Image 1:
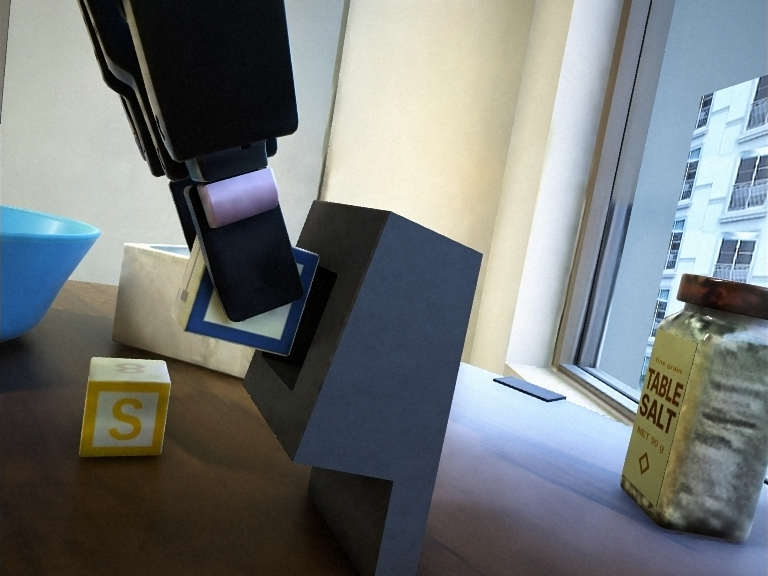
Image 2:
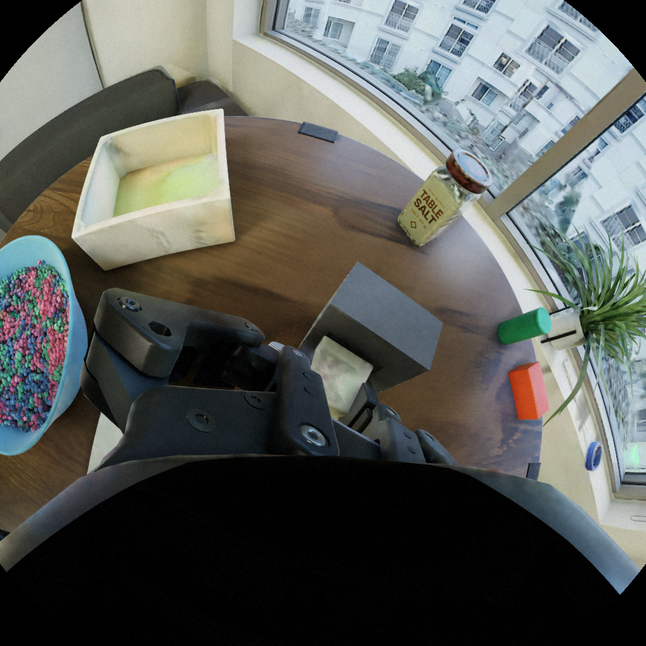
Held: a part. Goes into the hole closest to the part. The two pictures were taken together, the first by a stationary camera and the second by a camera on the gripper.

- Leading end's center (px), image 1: [290, 300]
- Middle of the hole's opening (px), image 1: [296, 318]
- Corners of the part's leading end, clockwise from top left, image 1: [290, 250], [321, 255], [289, 358], [262, 338]
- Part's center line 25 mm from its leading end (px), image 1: [209, 276]
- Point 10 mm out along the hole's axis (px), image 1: [265, 309]
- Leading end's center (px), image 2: [341, 359]
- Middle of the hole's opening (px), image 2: [344, 360]
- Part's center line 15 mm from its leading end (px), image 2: [328, 381]
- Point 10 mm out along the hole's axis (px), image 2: [336, 374]
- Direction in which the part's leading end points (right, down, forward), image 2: [0.49, -0.72, 0.49]
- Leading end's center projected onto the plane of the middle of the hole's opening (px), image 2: [343, 355]
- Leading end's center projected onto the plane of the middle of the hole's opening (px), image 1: [298, 303]

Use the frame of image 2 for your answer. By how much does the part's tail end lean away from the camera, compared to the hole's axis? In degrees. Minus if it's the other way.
2.0

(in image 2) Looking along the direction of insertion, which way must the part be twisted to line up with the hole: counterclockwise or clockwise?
clockwise

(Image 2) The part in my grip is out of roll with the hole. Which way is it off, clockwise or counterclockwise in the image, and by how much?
Counterclockwise, by 4.8°.

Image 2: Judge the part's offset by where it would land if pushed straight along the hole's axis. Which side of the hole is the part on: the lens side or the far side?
the lens side

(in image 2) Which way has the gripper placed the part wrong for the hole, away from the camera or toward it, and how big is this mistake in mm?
Toward the camera, 4.9 mm.

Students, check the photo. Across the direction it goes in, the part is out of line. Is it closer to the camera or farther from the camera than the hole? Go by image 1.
Farther

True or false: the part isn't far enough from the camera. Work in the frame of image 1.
False
